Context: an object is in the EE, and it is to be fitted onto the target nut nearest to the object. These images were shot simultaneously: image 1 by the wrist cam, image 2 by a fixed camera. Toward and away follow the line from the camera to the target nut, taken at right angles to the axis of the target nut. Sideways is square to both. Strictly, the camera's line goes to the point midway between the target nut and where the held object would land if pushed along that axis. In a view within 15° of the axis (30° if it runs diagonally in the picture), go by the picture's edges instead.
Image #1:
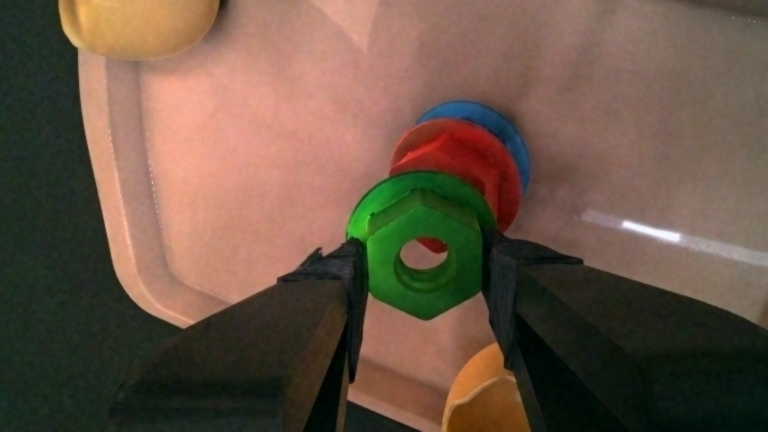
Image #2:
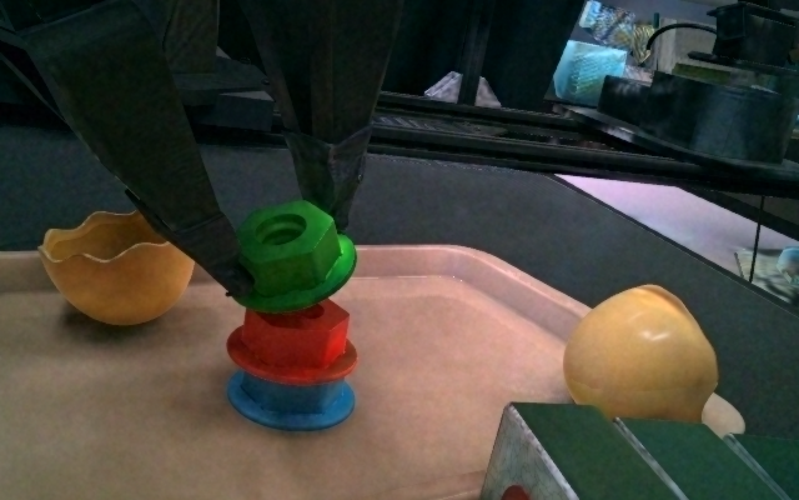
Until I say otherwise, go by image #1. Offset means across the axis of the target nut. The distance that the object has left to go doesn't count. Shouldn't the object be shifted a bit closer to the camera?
Yes

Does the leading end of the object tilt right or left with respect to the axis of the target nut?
left

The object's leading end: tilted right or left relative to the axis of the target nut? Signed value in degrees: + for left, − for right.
17.9

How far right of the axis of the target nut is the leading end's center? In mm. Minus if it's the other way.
3.4

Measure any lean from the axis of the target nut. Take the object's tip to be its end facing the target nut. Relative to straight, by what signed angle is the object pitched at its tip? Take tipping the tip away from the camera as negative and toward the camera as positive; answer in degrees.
-19.6°

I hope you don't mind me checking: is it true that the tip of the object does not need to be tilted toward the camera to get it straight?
No

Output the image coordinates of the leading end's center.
[421, 240]

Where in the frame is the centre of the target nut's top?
[434, 204]

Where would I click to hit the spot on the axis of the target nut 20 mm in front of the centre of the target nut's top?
[399, 241]

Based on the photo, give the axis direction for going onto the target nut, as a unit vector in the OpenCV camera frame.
[0.43, -0.40, 0.81]

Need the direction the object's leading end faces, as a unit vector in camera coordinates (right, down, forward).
[-0.01, -0.37, 0.93]

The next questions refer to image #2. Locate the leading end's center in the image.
[292, 269]

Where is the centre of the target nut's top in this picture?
[299, 307]

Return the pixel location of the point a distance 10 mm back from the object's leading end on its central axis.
[283, 239]

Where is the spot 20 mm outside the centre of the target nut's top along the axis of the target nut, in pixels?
[310, 235]

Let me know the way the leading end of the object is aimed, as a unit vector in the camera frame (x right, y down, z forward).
[0.14, 0.79, 0.60]

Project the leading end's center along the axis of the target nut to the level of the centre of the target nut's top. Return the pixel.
[288, 299]

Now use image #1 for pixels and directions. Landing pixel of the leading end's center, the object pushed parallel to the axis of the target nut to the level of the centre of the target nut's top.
[435, 225]
